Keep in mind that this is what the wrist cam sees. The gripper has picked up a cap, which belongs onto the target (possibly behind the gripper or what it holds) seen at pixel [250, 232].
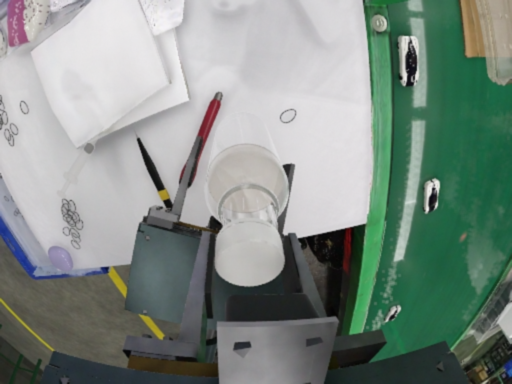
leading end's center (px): [248, 243]
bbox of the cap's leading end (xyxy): [215, 217, 280, 264]
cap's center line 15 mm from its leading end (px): [249, 261]
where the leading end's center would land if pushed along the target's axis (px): [248, 239]

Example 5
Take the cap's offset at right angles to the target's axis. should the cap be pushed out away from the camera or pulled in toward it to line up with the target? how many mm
pulled in toward the camera, 6 mm

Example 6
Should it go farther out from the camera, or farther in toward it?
Farther in toward the camera, 6 mm.

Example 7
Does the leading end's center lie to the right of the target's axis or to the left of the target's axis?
left

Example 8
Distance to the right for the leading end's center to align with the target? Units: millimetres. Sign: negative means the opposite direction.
+2
